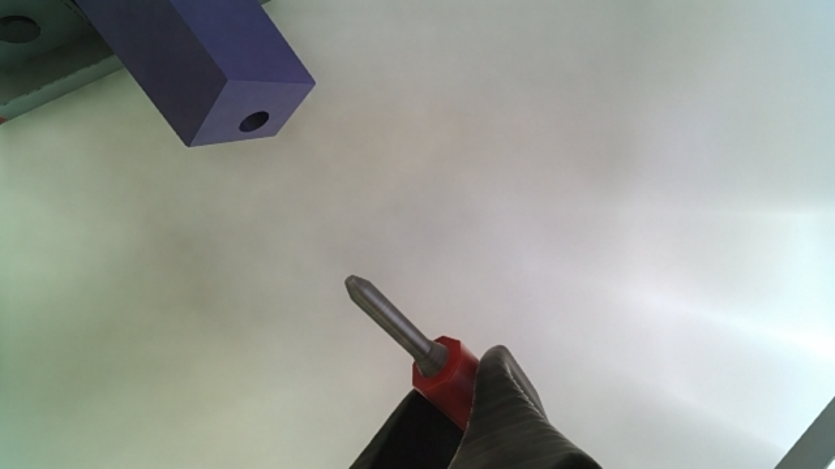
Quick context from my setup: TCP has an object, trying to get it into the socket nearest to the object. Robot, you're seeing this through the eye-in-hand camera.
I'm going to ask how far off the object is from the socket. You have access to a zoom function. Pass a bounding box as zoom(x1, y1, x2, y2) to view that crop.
zoom(90, 30, 490, 430)
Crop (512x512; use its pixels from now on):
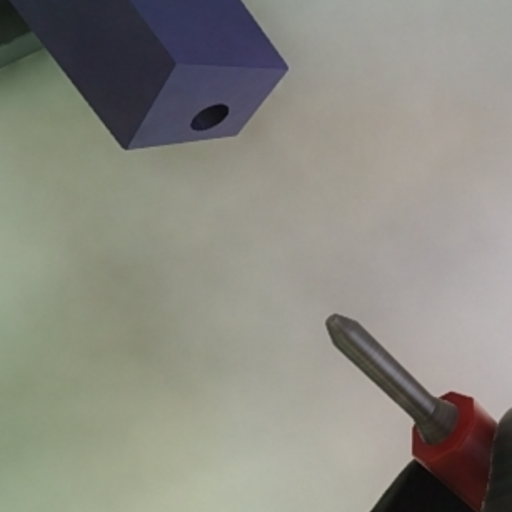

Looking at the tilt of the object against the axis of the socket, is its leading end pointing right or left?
Left

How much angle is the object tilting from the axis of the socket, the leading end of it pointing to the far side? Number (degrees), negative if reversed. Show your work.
If it were straight, the object would be seen about 93° from end-on
It's seen about 109° from end-on
Its tail end leans 109 - 93 = 16° to the far side, so its leading end points to the near side
Final answer: -16

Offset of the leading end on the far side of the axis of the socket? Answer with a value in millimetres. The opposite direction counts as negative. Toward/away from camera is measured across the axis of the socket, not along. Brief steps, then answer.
Leading end at [329, 318], socket at [210, 117]
Gap along the axis ≈ 39.6 mm
Pushed straight in, it lands at [191, 132]
Its miss has a component of 3.6 px to the far side
Scale that way ≈ 2.83 px/mm
Offset = 3.6 / 2.83 = 1.3 mm
Final answer: +1.3

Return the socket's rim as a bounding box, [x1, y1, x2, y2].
[190, 104, 229, 130]

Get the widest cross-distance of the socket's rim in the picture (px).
42

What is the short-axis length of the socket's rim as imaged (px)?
20
